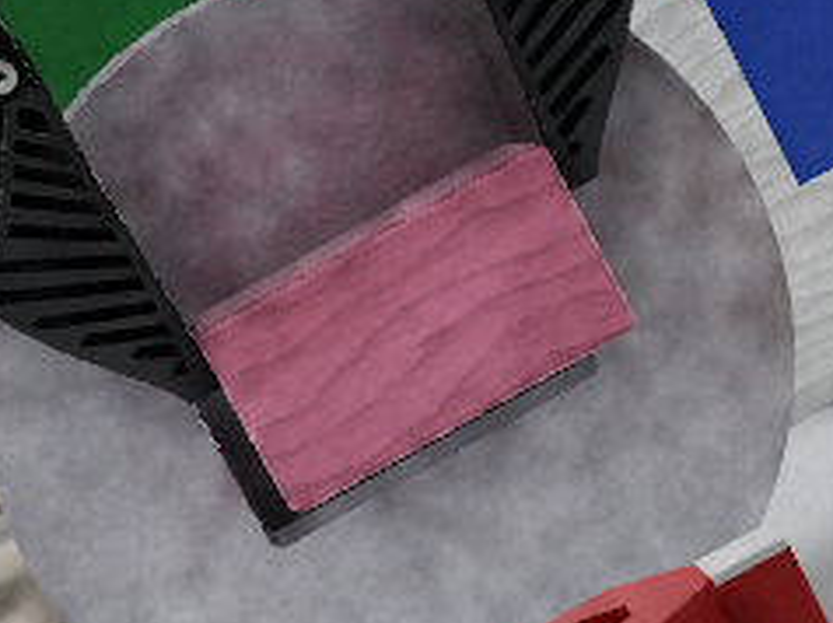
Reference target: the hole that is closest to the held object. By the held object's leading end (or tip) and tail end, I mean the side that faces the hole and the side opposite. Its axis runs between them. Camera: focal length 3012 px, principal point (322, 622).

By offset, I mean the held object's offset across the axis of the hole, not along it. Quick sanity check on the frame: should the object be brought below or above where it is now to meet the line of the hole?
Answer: Below
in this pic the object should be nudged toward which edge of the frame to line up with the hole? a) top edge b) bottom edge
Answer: b
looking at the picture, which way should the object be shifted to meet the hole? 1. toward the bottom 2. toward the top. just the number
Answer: 1
